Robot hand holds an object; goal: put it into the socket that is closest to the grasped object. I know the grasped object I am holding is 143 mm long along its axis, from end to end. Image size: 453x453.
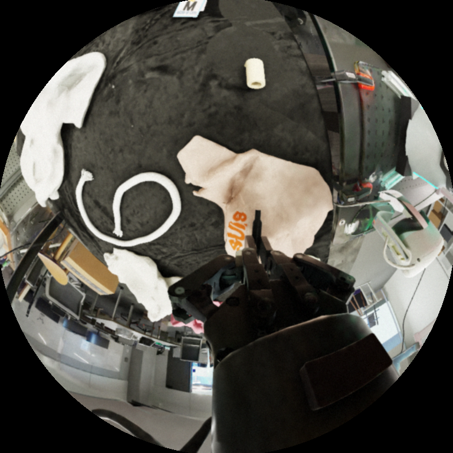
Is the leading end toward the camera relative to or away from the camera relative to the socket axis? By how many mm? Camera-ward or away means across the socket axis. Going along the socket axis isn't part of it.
Can't tell exactly from this view: somewhere between 12 mm toward and 2 mm toward. I'd look again from closer, or from another side.

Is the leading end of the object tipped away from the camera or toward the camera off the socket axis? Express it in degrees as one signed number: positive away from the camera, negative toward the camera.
3

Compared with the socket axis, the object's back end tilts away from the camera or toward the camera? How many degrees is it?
toward, 3°
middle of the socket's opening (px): [256, 84]
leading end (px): [258, 209]
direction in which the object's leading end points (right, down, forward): [0.01, -0.96, -0.27]
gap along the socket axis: 141 mm
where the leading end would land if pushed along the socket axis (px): [256, 81]
